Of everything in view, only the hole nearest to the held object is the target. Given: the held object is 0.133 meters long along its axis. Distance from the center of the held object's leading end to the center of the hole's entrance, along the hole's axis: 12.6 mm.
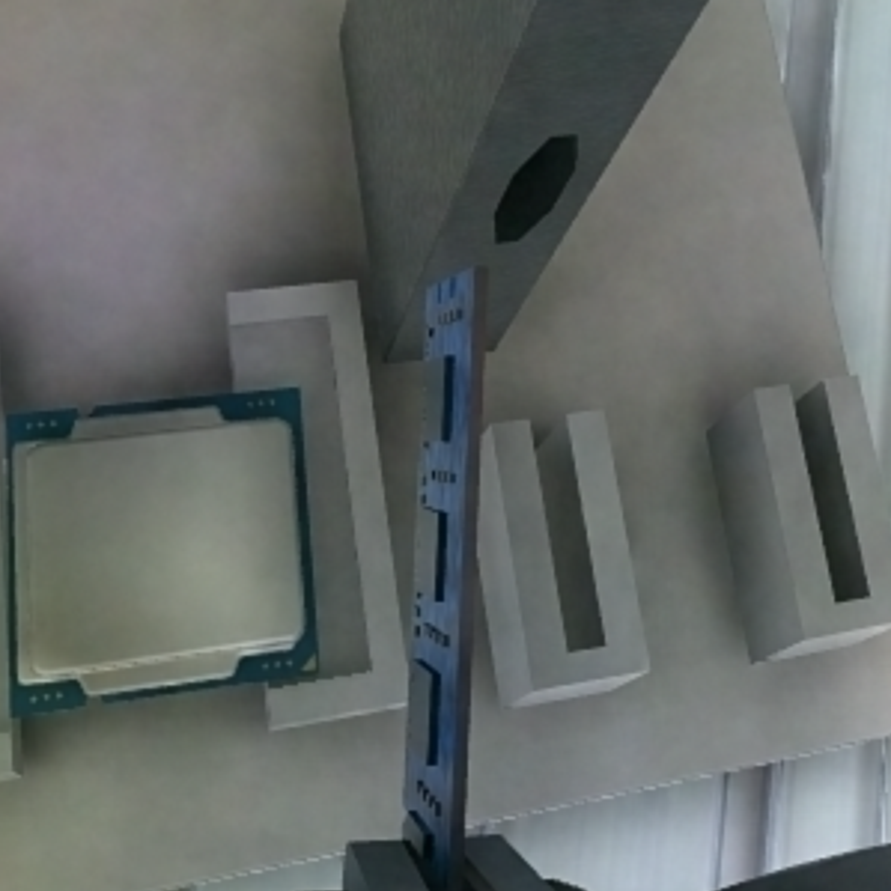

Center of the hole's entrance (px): [533, 193]
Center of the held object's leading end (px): [455, 278]
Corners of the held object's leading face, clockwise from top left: [426, 288], [474, 266], [488, 266], [438, 289]
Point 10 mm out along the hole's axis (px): [547, 278]
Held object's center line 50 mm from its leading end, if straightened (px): [532, 792]
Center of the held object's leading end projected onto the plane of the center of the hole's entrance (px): [437, 163]

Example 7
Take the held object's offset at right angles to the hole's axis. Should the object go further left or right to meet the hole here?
right

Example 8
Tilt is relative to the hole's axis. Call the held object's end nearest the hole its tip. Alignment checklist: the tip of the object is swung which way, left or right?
right

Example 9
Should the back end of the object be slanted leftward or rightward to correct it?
It should be slanted rightward.

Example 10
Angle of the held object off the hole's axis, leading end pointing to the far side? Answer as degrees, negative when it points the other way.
-12

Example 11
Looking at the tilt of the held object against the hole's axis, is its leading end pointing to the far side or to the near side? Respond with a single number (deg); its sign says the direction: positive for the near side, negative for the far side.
12

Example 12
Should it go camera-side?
No.

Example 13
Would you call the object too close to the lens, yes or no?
Yes
